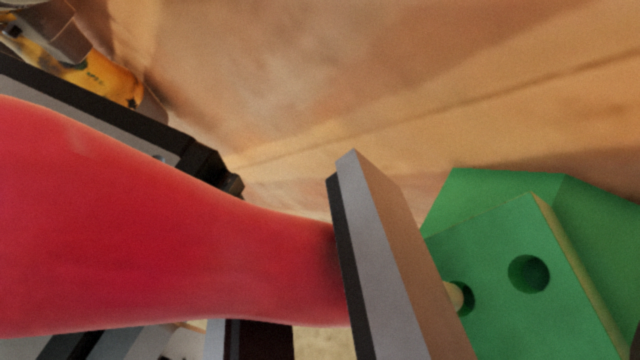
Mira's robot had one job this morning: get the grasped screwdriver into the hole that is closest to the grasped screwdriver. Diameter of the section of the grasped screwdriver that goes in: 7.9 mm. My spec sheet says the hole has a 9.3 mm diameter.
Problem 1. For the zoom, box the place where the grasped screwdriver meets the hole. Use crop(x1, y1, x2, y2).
crop(400, 260, 500, 360)
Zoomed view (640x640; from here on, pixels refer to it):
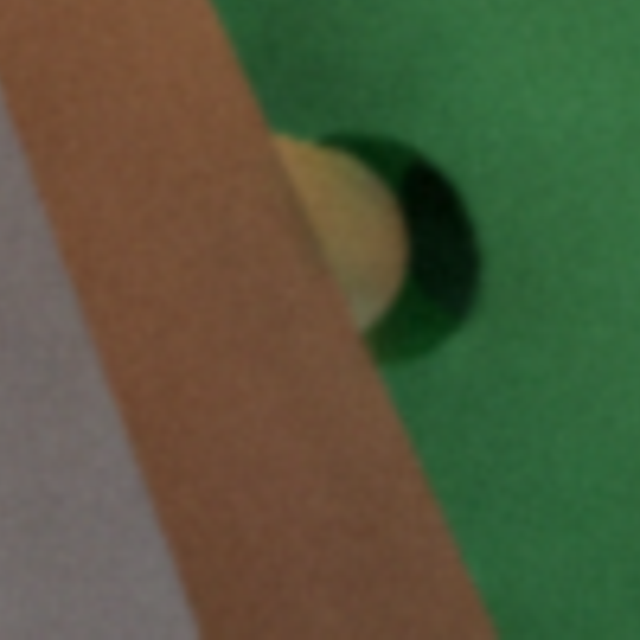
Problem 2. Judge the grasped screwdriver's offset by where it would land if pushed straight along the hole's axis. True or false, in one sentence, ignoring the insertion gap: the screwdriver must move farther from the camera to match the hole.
False, it must not move farther from the camera.
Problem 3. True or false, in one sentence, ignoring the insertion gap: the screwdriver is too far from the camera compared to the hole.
True, it is too far from the camera.
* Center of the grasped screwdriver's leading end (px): [318, 243]
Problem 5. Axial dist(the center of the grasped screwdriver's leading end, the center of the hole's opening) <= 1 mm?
Yes
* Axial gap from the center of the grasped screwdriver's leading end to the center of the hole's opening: 1 mm
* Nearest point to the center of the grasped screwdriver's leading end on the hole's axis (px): [358, 250]
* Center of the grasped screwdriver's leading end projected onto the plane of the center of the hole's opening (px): [324, 242]
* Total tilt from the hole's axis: 8°
